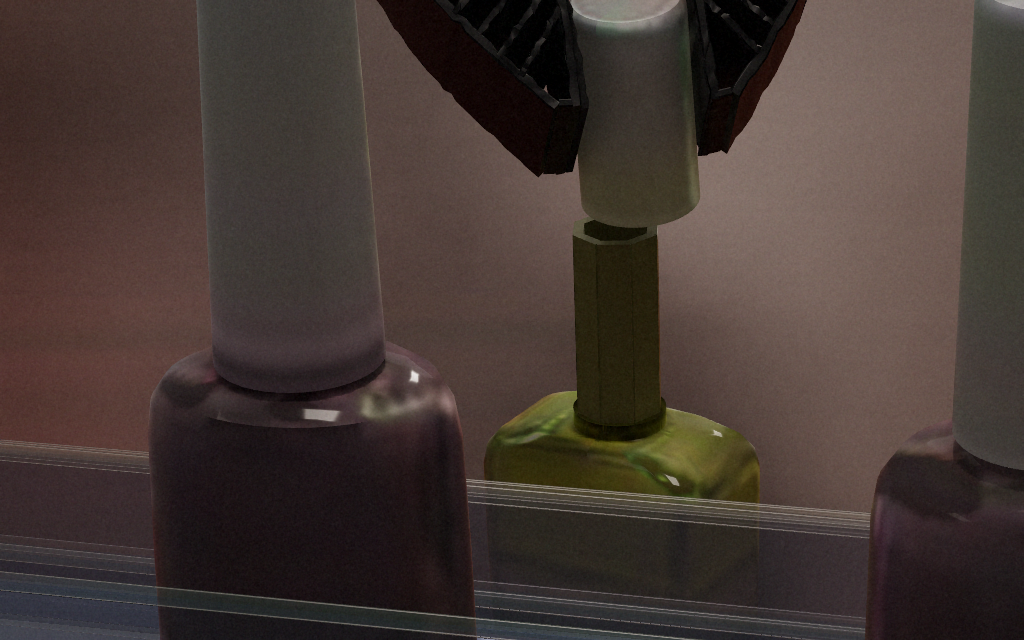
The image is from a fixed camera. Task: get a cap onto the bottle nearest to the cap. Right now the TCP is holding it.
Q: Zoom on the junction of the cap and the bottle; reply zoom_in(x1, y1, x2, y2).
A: zoom_in(440, 0, 870, 430)
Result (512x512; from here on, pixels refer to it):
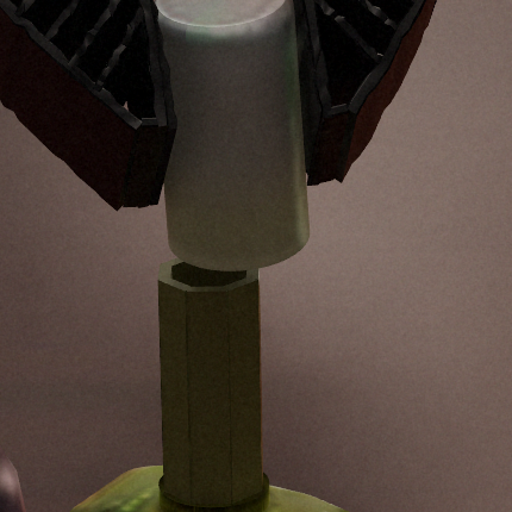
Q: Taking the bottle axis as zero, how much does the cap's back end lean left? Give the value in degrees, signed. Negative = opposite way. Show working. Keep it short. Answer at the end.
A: Lower end at (238, 236)
20 mm back along its center line: (227, 79)
If it were straight, that would be at (235, 70)
The difference has a component of 8.5 px left
At about 8.95 px/mm, that's 8.5 / 8.95 = 0.9 mm
Its back end leans asin(0.9 / 20) = 3° that way, so its lower end points right
Final answer: 3
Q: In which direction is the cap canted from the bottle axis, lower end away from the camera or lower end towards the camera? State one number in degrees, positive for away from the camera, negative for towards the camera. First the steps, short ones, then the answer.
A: Lower end at (238, 236)
20 mm back along its center line: (227, 79)
If it were straight, that would be at (235, 70)
The difference has a component of 7.0 px towards the camera
At about 3.03 px/mm, that's 7.0 / 3.03 = 2.3 mm
Its back end leans asin(2.3 / 20) = 7° that way, so its lower end points away from the camera
Final answer: 7
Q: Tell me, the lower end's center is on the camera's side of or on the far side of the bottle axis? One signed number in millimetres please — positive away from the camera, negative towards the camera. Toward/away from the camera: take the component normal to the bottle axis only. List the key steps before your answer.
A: Lower end at (238, 236), bottle at (209, 271)
Gap along the axis ≈ 4.2 mm
Pushed straight on, it lands at (239, 270)
Its miss has a component of 1.0 px away from the camera
Scale that way ≈ 3.35 px/mm
Offset = 1.0 / 3.35 = 0.3 mm
Final answer: 0.3
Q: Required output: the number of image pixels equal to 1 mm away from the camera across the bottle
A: 3.3
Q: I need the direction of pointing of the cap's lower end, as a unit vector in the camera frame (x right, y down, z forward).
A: [0.08, 0.86, 0.51]
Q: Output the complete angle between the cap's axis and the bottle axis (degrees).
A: 7
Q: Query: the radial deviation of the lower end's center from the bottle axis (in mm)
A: 3.5
